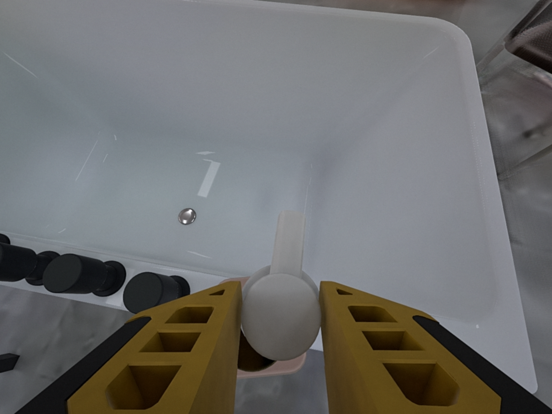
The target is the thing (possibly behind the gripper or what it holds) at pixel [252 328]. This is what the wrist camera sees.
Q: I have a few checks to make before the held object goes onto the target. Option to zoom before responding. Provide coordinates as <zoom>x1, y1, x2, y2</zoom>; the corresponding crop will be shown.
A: <zoom>190, 204, 400, 414</zoom>
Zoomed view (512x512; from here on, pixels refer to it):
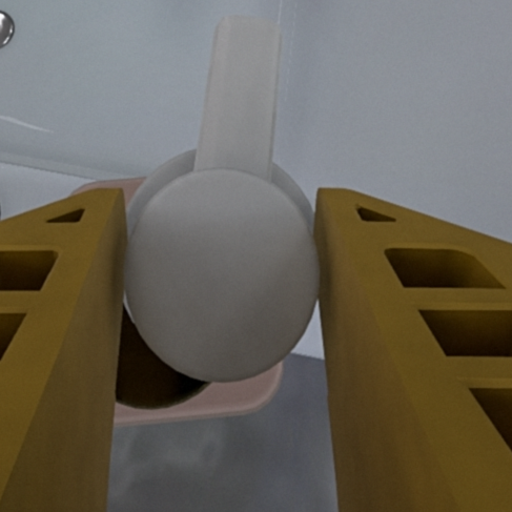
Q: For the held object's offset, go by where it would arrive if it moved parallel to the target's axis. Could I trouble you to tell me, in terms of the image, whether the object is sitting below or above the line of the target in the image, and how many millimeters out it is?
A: Above, 11 mm
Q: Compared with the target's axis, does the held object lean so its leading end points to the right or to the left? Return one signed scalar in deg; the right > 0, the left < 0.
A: 0
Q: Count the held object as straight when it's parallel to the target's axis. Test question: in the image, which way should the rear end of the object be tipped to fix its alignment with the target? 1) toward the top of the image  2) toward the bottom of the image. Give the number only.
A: 1
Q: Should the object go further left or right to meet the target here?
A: left
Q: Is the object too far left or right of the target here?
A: right
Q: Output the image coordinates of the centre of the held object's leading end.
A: (219, 251)
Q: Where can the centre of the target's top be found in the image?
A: (152, 303)
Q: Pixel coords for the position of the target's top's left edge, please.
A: (61, 303)
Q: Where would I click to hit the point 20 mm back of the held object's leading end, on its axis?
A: (220, 259)
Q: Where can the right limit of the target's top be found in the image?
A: (243, 303)
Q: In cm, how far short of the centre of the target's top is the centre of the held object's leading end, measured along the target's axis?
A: Hard to tell from nearly end-on: about 1.5 to 3 cm. A side view would help.
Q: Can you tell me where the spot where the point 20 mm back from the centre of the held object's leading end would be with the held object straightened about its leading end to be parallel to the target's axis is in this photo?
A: (220, 255)
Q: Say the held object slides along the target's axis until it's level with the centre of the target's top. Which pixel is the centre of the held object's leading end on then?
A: (219, 249)
